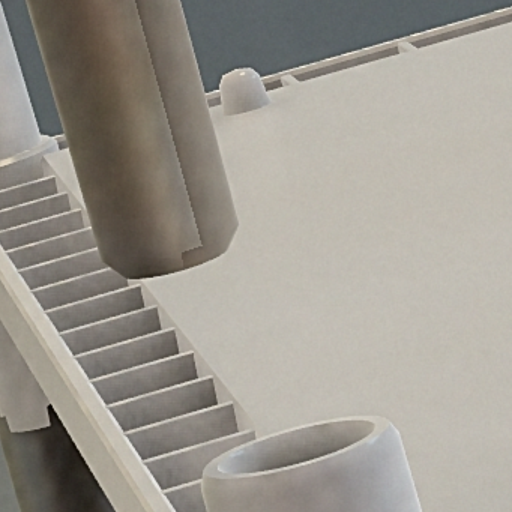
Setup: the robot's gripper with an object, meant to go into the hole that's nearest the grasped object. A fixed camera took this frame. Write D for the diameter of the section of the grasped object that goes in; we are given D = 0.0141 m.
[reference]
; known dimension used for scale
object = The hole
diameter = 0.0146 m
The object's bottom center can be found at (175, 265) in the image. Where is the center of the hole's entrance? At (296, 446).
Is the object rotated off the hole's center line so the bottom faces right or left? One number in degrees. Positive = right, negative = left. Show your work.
Bottom at (175, 265)
20 mm back along its center line: (124, 66)
If it were straight, that would be at (120, 68)
The difference has a component of 3.9 px right
At about 10.35 px/mm, that's 3.9 / 10.35 = 0.4 mm
Its tail end leans asin(0.4 / 20) = 1° that way, so its bottom points left
Answer: -1

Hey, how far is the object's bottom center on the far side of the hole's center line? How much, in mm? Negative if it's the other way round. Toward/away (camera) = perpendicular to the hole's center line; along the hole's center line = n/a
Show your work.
Bottom at (175, 265), hole at (296, 446)
Gap along the axis ≈ 19.6 mm
Pushed straight in, it lands at (228, 455)
Its miss has a component of 9.6 px to the far side
Scale that way ≈ 2.08 px/mm
Offset = 9.6 / 2.08 = 4.6 mm
Answer: 4.6
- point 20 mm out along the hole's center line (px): (242, 251)
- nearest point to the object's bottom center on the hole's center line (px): (243, 255)
